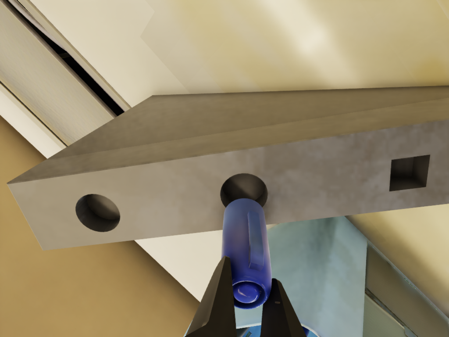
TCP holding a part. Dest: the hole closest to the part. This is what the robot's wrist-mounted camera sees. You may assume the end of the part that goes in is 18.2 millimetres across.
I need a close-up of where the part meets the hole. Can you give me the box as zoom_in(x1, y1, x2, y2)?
zoom_in(150, 140, 330, 320)
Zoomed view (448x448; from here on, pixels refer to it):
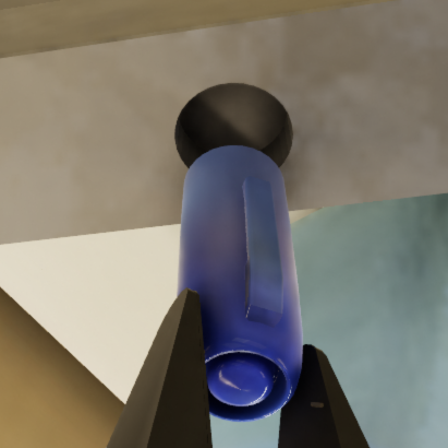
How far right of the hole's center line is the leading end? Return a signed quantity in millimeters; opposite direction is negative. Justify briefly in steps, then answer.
Leading end at (233, 186), hole at (233, 136)
Gap along the axis ≈ 5.6 mm
Pushed straight in, it lands at (233, 170)
Its miss has a component of 1.4 px left
Scale that way ≈ 5.37 px/mm
Offset = 1.4 / 5.37 = 0.3 mm
Answer: -0.3
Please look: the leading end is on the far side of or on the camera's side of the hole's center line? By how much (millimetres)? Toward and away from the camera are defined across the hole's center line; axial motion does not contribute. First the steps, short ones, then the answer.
Leading end at (233, 186), hole at (233, 136)
Gap along the axis ≈ 5.6 mm
Pushed straight in, it lands at (233, 170)
Its miss has a component of 33.5 px away from the camera
Scale that way ≈ 4.65 px/mm
Offset = 33.5 / 4.65 = 7.2 mm
Answer: far side, 7.2 mm
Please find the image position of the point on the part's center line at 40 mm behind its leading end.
(240, 362)
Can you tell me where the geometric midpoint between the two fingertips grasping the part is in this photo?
(240, 328)
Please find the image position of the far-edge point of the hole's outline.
(235, 186)
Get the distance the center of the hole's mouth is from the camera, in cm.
12.8 cm
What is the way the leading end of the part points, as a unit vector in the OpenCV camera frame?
[0.04, -0.41, 0.91]
